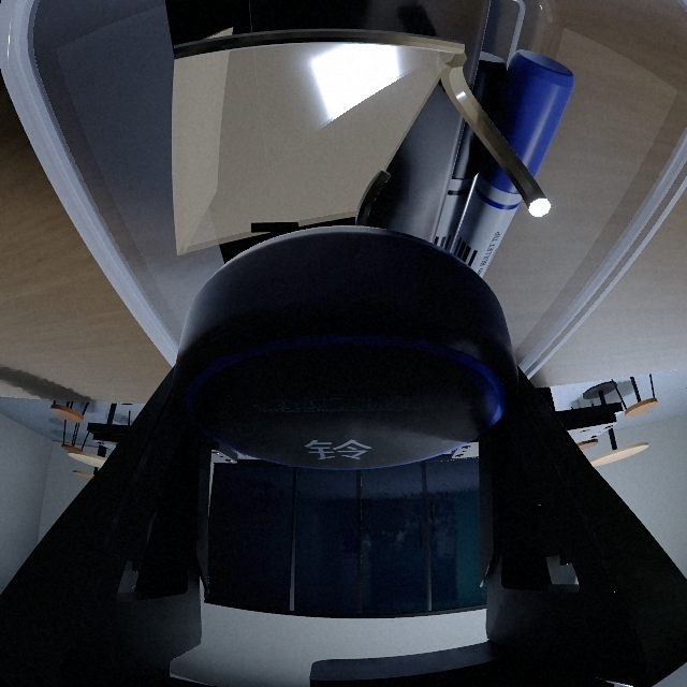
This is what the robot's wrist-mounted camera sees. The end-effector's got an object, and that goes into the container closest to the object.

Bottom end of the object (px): (345, 352)
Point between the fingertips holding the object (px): (345, 380)
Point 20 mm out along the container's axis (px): (367, 414)
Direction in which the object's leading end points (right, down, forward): [-0.01, -0.83, 0.56]
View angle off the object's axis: 58°
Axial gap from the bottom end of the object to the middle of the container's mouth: 3.9 mm
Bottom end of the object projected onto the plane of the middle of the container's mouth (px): (345, 339)
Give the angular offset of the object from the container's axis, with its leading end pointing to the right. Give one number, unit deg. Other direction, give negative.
-1
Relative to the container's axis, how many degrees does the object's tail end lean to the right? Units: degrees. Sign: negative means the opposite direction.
+1
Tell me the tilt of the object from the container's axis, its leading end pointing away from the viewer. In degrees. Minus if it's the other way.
+3
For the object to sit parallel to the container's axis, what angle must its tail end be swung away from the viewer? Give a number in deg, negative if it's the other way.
+3
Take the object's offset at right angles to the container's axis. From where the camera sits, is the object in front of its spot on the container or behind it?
in front
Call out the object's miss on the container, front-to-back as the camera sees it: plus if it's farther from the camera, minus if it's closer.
-1.6 mm
